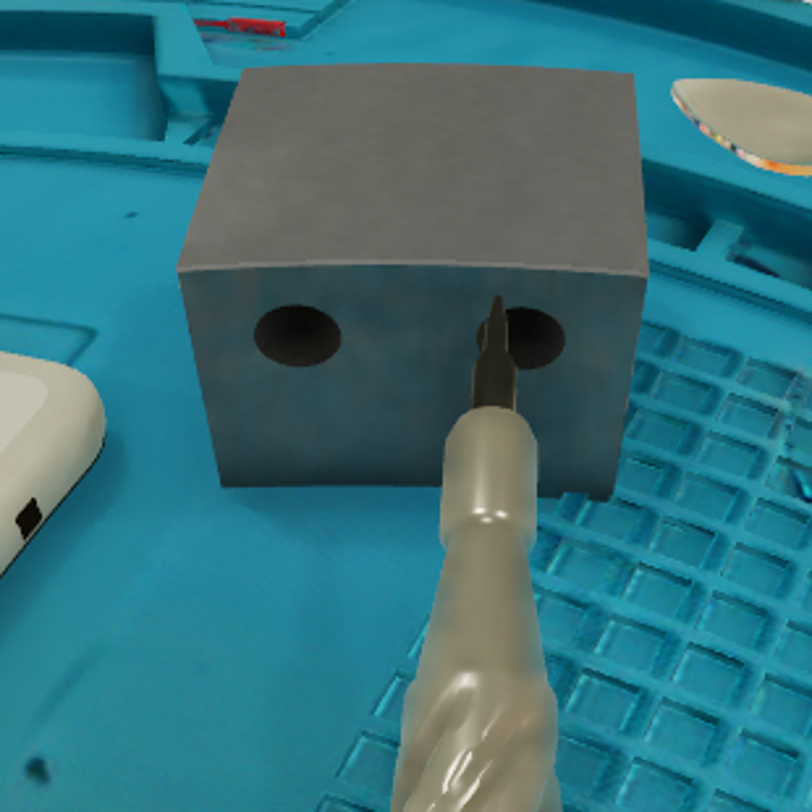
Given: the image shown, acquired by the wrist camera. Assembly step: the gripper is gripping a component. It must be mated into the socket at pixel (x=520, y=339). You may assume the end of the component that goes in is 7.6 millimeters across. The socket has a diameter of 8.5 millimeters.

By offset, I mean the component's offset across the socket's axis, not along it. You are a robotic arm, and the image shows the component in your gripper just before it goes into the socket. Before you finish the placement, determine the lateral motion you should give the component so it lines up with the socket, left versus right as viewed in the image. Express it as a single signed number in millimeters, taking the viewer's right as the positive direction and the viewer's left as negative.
+2.3 mm
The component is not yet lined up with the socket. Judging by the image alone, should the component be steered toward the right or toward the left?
Toward the right
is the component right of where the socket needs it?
no
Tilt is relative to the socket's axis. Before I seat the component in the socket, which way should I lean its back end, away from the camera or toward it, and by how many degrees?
Toward the camera, by 3 degrees.
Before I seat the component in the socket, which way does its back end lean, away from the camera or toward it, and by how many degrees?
Away from the camera, by 3 degrees.
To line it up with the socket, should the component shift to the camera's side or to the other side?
the other side
